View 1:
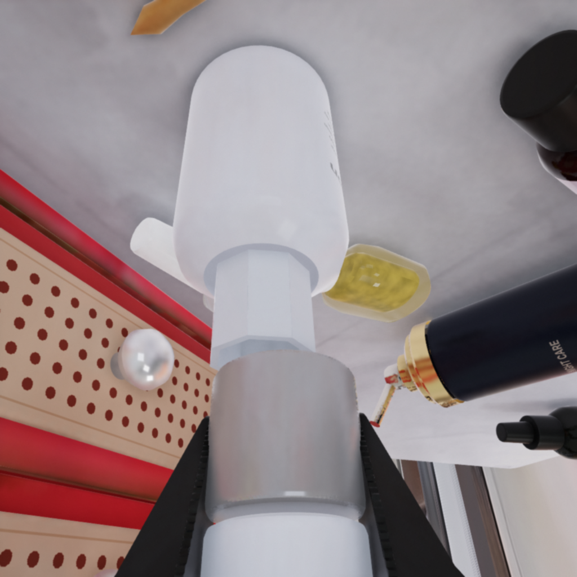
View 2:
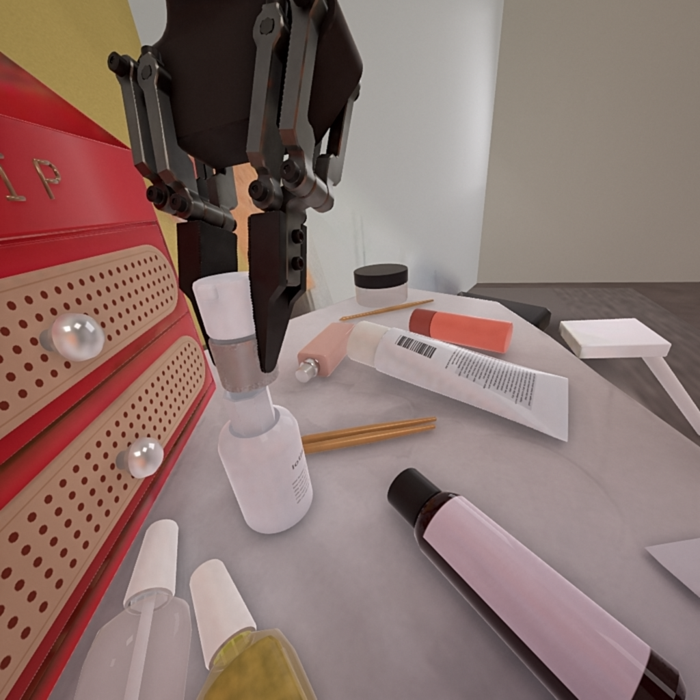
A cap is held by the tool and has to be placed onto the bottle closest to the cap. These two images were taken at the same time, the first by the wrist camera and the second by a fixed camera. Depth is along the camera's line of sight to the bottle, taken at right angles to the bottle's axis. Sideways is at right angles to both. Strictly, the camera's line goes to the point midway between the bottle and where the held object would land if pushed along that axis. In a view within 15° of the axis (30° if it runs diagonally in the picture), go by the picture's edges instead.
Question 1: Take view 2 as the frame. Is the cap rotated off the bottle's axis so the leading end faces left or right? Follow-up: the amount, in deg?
left, 0.8 degrees
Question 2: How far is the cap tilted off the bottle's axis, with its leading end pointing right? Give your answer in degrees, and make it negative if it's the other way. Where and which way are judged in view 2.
-0.8
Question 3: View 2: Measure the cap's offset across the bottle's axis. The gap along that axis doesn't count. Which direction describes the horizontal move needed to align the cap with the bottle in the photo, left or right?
Left
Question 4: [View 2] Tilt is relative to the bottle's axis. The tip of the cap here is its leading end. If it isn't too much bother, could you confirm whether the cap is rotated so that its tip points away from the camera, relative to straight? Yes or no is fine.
No
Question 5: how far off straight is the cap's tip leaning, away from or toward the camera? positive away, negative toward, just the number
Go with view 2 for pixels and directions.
-2.4°
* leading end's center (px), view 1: [284, 380]
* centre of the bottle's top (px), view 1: [261, 360]
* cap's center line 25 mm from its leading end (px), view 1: [286, 541]
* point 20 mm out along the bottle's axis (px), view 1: [262, 473]
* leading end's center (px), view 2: [252, 378]
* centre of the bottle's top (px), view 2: [245, 388]
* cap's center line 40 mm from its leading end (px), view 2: [228, 289]
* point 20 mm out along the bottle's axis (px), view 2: [233, 349]
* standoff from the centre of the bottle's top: 0.0049 m
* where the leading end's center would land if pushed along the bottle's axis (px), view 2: [254, 387]
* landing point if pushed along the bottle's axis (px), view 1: [283, 355]
